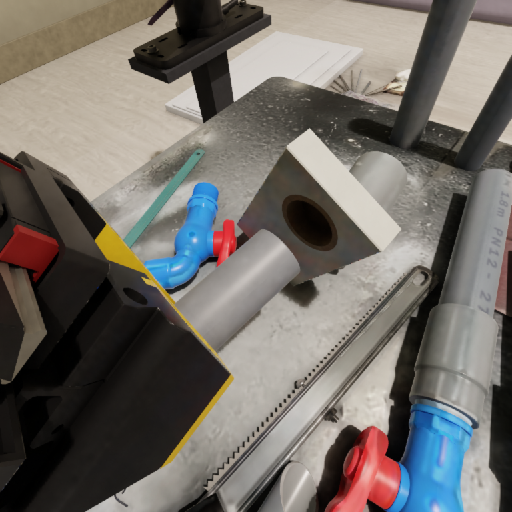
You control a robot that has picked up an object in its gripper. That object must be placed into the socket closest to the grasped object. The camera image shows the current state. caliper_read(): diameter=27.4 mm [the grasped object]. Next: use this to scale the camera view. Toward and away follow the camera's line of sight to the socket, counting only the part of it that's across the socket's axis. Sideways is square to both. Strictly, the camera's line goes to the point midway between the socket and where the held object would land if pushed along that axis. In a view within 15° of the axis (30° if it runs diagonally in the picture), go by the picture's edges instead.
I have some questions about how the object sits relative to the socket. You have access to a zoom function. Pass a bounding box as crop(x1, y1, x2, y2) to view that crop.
crop(150, 170, 350, 370)
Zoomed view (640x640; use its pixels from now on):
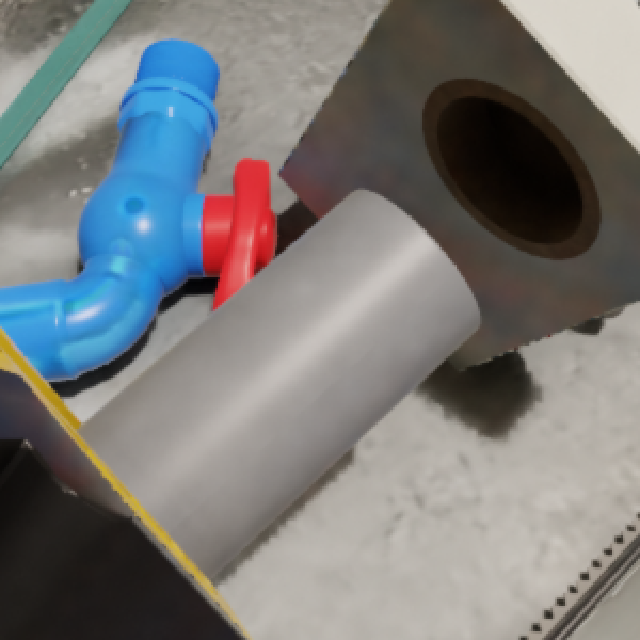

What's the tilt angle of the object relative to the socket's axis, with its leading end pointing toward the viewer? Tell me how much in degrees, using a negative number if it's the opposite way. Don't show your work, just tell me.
9
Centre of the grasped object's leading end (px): (414, 260)
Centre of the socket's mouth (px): (506, 173)
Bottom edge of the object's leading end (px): (477, 329)
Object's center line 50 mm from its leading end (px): (153, 494)
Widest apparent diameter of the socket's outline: 181 px
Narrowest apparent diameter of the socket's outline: 101 px
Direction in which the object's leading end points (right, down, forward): [0.73, -0.64, 0.22]
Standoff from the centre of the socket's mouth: 21.3 mm
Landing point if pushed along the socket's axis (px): (503, 175)
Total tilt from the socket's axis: 9°
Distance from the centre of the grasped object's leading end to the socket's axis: 1.0 mm
